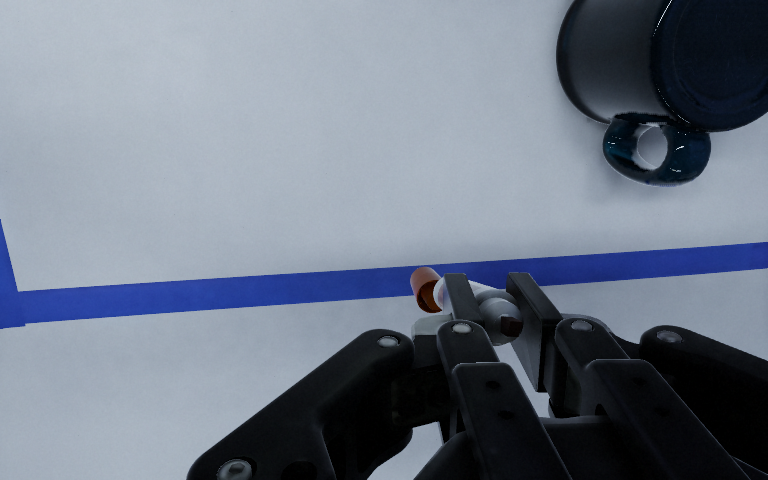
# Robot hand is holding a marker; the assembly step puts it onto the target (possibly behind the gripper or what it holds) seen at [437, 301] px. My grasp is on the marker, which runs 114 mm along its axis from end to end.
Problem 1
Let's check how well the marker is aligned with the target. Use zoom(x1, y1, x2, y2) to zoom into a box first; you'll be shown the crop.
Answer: zoom(400, 240, 500, 340)
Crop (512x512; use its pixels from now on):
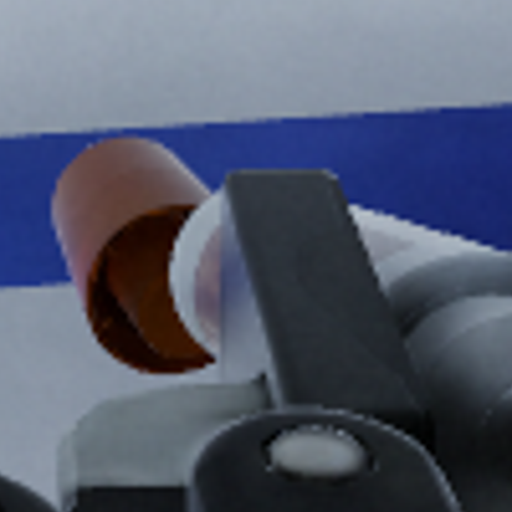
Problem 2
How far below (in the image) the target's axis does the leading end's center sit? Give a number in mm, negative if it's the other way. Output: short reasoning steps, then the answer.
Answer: Leading end at [263, 274], target at [190, 314]
Gap along the axis ≈ 4.7 mm
Pushed straight on, it lands at [249, 254]
Its miss has a component of 56.6 px toward the top of the picture
Scale that way ≈ 9.59 px/mm
Offset = 56.6 / 9.59 = 5.9 mm
Final answer: -5.9
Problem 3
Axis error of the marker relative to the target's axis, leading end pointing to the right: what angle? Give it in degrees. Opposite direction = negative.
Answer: 8
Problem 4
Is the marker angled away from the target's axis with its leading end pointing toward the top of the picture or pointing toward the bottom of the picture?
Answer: down
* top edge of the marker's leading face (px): [262, 180]
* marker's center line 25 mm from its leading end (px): [306, 299]
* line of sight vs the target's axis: 29°
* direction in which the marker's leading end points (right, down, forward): [-0.01, 0.02, 1.00]
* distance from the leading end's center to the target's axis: 8.1 mm
